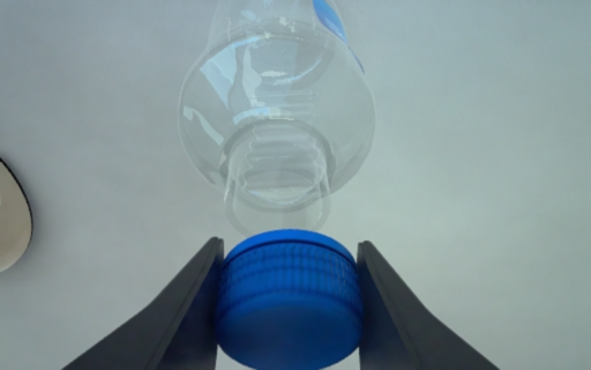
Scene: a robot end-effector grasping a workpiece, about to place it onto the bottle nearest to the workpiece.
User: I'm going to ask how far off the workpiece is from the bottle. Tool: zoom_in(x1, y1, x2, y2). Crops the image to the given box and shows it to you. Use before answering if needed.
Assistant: zoom_in(160, 90, 440, 370)
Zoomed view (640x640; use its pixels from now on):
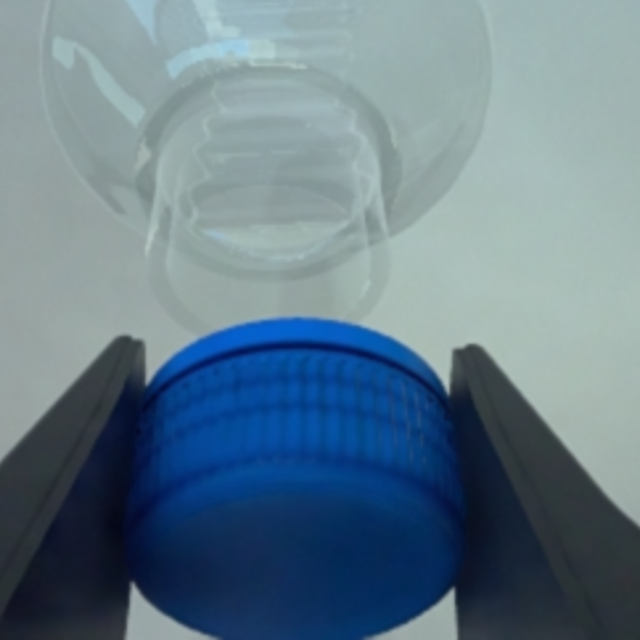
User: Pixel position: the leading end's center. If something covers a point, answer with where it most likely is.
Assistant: (295, 423)
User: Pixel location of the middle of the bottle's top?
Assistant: (268, 269)
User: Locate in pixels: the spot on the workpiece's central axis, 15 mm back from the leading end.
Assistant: (296, 559)
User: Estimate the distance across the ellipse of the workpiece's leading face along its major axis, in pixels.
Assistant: 312 px
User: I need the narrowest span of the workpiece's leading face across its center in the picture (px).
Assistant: 193 px
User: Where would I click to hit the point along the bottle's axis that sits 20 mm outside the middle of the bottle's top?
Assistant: (267, 413)
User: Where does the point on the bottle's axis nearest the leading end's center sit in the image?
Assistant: (268, 362)
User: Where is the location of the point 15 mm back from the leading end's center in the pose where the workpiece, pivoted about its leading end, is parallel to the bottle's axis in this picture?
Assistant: (298, 555)
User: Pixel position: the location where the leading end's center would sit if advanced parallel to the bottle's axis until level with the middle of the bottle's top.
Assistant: (292, 329)
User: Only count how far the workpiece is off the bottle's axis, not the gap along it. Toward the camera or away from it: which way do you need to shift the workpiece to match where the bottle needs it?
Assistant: Toward
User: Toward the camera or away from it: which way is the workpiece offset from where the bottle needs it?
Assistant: Away
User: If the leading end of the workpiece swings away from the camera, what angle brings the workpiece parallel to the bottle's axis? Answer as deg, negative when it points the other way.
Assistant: 3
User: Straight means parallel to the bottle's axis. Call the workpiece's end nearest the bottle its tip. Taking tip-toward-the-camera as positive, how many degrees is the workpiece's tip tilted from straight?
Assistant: 3 degrees
